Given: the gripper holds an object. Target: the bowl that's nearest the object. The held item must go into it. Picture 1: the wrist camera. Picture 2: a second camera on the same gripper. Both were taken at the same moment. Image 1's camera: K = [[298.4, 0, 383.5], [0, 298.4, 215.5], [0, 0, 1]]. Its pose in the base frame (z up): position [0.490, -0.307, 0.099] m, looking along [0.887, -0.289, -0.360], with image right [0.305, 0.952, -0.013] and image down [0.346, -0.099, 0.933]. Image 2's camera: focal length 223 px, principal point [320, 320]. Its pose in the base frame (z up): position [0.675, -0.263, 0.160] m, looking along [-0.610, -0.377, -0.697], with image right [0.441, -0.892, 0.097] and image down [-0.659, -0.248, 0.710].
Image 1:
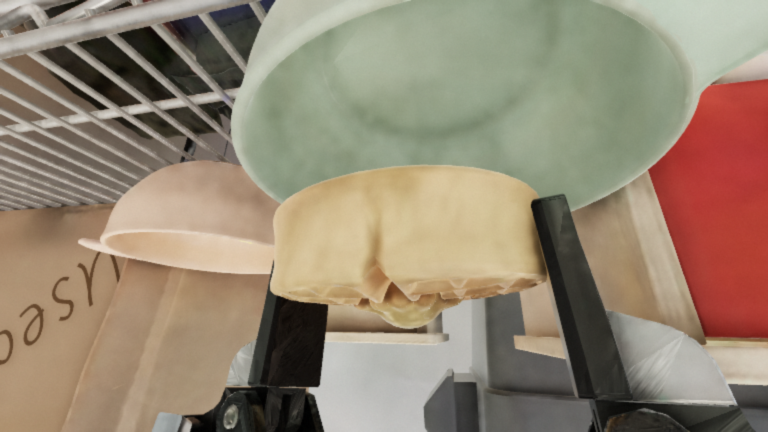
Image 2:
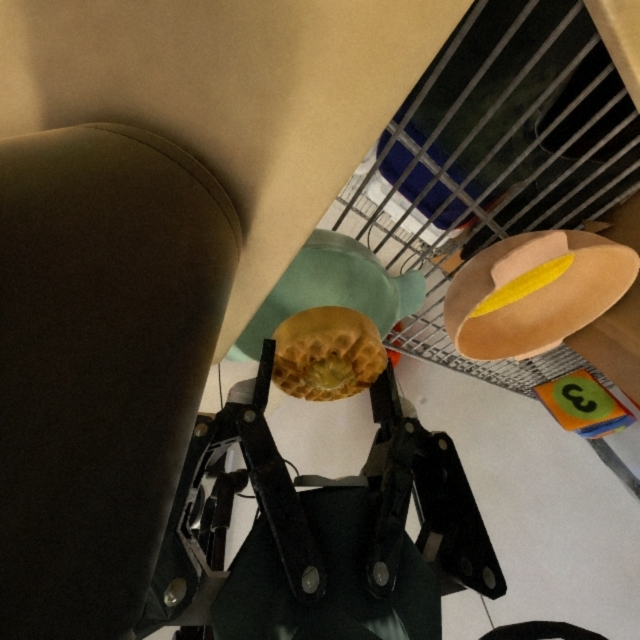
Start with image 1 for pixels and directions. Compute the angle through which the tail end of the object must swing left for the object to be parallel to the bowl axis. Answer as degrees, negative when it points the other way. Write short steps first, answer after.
Leading end at [403, 218]
30 mm back along its center line: [409, 323]
If it were straight, that would be at [404, 323]
The difference has a component of 5.2 px right
At about 3.74 px/mm, that's 5.2 / 3.74 = 1.4 mm
Its tail end leans asin(1.4 / 30) = 3° that way, so its leading end points left
So: 3
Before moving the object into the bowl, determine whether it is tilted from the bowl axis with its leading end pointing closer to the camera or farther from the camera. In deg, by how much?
Closer, 3°
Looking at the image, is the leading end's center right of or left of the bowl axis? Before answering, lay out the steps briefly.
Leading end at [403, 218], bowl at [436, 181]
Gap along the axis ≈ 12.5 mm
Pushed straight in, it lands at [402, 181]
Its miss has a component of 33.1 px left
Scale that way ≈ 3.17 px/mm
Offset = 33.1 / 3.17 = 10.4 mm
So: Left
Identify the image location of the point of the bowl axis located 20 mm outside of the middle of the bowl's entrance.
[439, 242]
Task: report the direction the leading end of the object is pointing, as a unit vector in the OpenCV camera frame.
[-0.04, -0.95, 0.32]
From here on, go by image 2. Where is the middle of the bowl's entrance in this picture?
[313, 325]
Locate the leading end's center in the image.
[325, 345]
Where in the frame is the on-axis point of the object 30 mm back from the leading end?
[331, 384]
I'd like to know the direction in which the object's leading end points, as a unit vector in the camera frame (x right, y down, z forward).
[-0.09, -0.66, 0.75]
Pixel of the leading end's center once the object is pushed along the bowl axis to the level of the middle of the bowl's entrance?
[323, 332]
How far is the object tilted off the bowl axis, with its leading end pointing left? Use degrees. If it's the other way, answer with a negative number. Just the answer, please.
0
